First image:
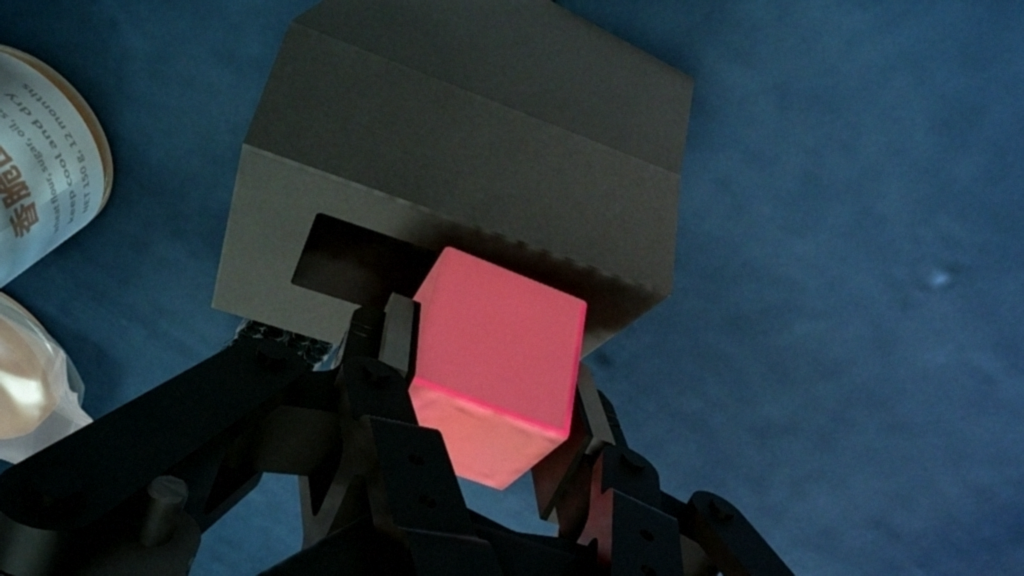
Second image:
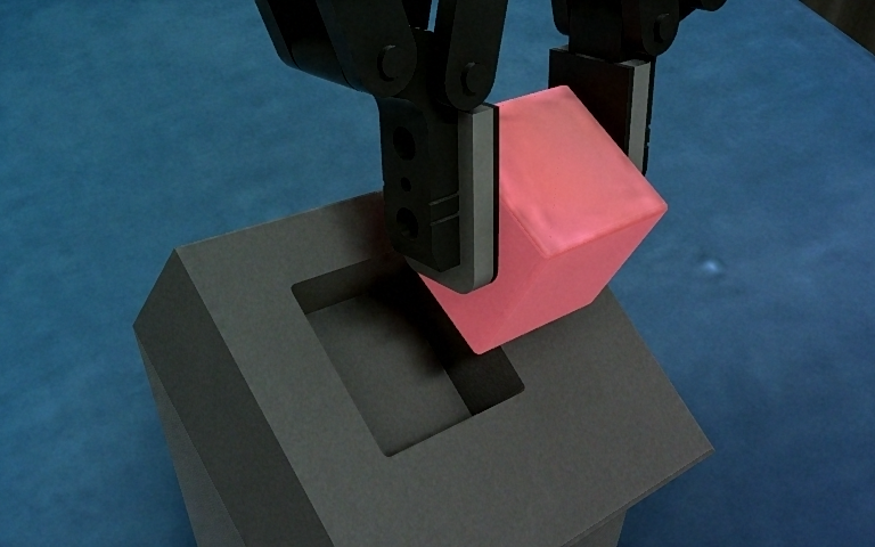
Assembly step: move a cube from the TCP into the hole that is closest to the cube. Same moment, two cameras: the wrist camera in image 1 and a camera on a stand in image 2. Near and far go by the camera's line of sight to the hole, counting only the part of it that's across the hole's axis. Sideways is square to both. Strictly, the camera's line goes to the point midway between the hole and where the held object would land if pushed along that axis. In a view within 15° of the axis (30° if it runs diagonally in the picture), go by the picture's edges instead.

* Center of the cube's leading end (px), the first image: (489, 309)
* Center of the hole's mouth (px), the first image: (382, 276)
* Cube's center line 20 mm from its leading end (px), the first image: (474, 380)
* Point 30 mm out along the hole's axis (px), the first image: (352, 389)
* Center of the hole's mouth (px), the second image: (411, 339)
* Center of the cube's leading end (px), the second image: (489, 267)
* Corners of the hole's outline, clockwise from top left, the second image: (288, 285), (434, 237), (527, 389), (385, 459)
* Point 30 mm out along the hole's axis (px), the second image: (482, 269)
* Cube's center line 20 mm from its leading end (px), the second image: (525, 212)
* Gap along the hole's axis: 3.6 mm
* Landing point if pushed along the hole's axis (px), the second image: (481, 275)
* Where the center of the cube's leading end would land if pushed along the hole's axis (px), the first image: (492, 296)
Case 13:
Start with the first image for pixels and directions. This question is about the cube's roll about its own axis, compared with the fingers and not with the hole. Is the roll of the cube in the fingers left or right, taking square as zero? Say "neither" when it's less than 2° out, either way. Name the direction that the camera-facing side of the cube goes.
neither
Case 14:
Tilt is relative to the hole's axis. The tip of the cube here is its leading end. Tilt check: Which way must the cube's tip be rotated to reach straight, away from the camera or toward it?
The tip must be rotated 7.9° toward the camera.
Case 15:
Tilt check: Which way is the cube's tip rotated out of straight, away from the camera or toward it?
The tip is rotated 7.9° away from the camera.
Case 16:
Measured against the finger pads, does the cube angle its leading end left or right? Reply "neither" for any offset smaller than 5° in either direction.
neither
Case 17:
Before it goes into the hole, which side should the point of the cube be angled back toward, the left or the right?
It should be angled back toward the left.
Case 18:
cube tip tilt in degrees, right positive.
2.0
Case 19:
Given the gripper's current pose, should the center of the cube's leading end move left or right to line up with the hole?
Left
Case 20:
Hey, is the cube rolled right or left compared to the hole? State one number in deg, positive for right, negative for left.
0.2
